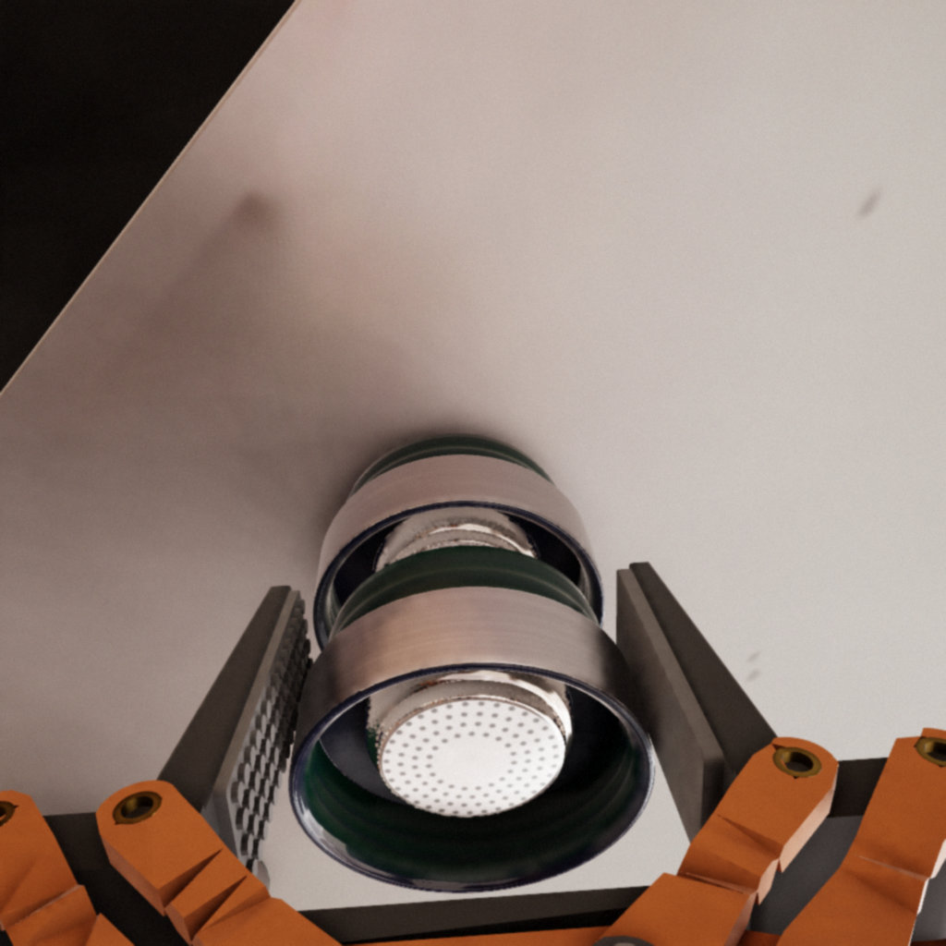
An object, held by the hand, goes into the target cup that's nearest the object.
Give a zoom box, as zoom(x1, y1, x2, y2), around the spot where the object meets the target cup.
zoom(310, 356, 900, 946)
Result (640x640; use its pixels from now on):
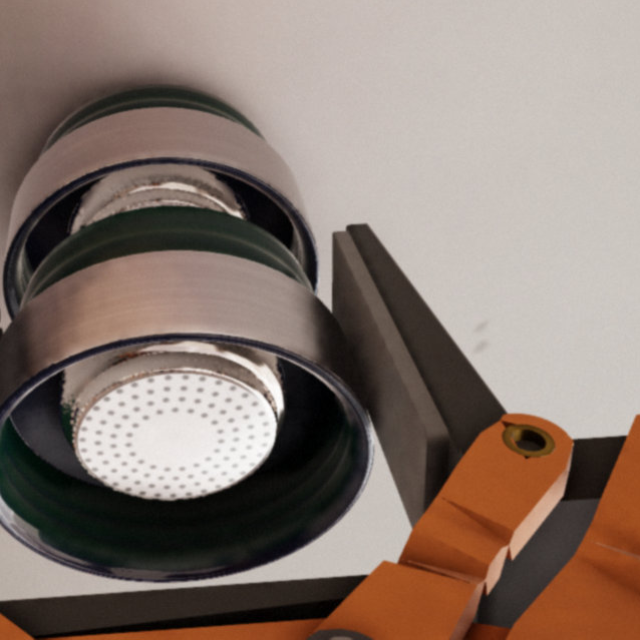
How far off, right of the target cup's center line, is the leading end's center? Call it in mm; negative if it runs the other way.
0.6
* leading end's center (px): (167, 317)
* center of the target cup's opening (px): (163, 288)
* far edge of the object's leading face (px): (174, 411)
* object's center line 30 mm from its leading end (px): (174, 439)
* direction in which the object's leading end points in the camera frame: [-0.05, -0.55, 0.83]
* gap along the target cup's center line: 8.4 mm
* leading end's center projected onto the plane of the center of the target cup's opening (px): (165, 289)
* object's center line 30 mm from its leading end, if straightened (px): (177, 438)
